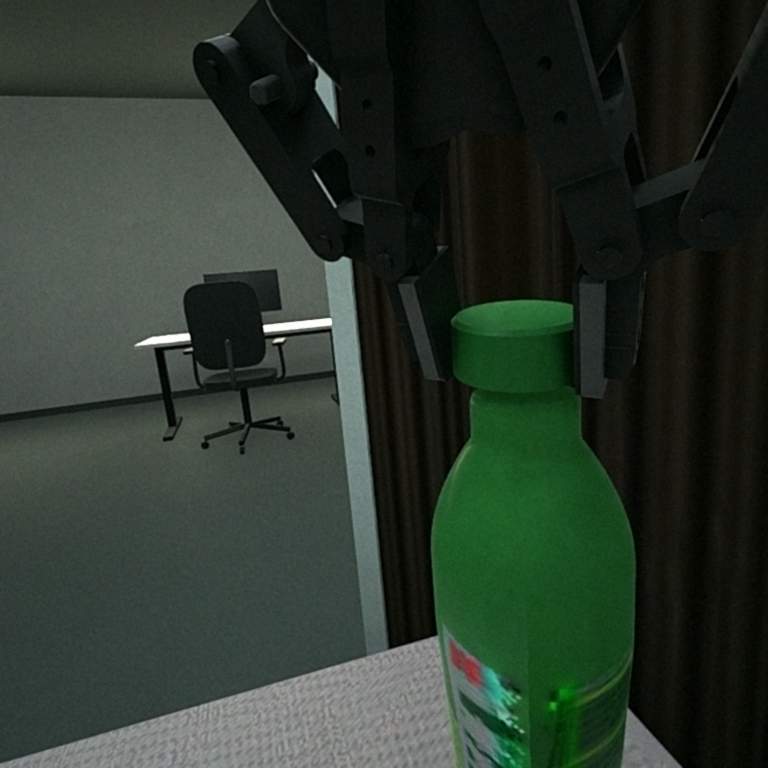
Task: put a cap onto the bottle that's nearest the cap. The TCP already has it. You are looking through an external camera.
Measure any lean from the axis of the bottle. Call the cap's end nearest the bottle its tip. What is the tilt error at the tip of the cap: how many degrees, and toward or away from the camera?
9° away from the camera
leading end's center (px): (517, 368)
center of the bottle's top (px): (523, 392)
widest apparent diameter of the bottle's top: 109 px
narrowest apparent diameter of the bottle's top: 25 px
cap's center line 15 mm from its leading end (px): (517, 321)
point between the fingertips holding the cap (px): (514, 355)
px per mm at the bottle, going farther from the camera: 0.7
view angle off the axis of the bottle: 76°
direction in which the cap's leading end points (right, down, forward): [0.09, 0.93, 0.35]
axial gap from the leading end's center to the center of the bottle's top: 8 mm
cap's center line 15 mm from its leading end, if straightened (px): (515, 320)
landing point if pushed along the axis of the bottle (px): (518, 393)
